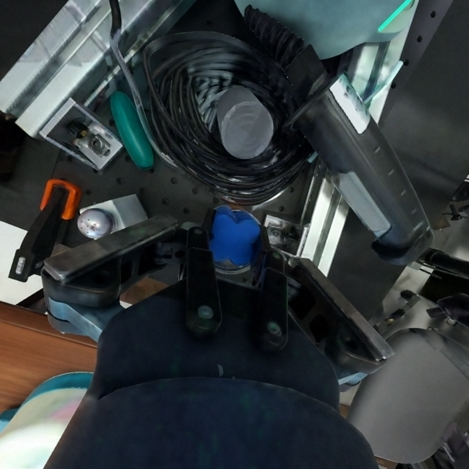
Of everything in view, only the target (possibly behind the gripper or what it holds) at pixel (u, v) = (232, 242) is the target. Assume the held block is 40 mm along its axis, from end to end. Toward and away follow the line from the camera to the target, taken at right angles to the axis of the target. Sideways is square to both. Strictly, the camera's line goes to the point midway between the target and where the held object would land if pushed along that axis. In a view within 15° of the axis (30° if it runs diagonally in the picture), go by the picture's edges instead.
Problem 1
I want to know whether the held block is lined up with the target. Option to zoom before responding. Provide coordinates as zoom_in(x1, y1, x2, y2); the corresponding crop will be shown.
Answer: zoom_in(160, 140, 310, 290)
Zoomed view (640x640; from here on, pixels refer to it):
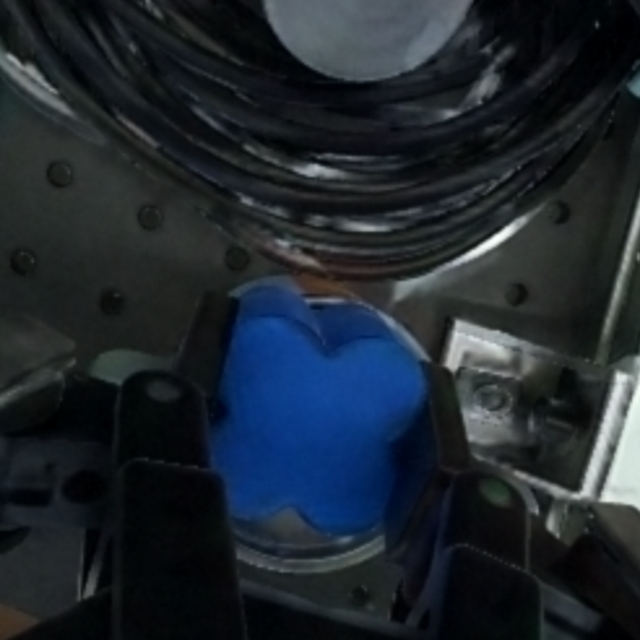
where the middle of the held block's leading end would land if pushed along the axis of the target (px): (298, 375)
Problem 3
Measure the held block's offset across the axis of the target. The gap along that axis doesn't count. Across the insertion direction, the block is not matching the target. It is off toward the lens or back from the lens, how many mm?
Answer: Toward the lens, 15 mm.
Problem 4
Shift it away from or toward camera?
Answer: Away
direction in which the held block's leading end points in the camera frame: [-0.06, -0.26, 0.96]
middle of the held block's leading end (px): (299, 377)
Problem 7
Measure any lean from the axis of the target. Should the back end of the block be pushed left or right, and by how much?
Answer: Right, 3°
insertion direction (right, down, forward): [-0.12, -0.24, 0.96]
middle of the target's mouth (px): (310, 439)
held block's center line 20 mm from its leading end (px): (304, 400)
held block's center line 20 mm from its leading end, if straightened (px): (309, 399)
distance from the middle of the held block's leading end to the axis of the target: 15 mm
